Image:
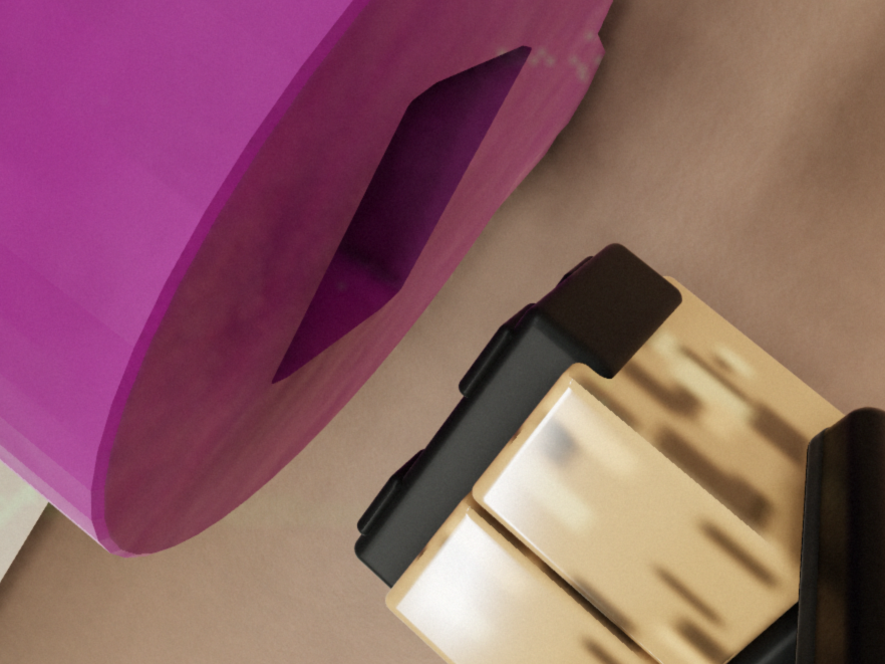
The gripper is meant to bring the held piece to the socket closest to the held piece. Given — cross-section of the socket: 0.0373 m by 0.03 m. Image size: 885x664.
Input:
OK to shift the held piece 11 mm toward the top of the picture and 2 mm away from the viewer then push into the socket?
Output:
No. Tilt the held piece's tail end 4.3° toward the top of the picture, pivoting on its leading end. Then make that move, and push it straight in.
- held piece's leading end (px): [472, 388]
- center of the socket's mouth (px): [404, 212]
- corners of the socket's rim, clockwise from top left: [415, 91], [537, 39], [396, 296], [265, 393]
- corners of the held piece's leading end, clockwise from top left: [516, 301], [607, 230], [441, 451], [338, 545]
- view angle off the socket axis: 76.2°
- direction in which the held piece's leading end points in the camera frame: [-0.74, -0.64, 0.20]
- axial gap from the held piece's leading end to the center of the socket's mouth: 17 mm
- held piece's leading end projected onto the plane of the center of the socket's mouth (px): [342, 292]
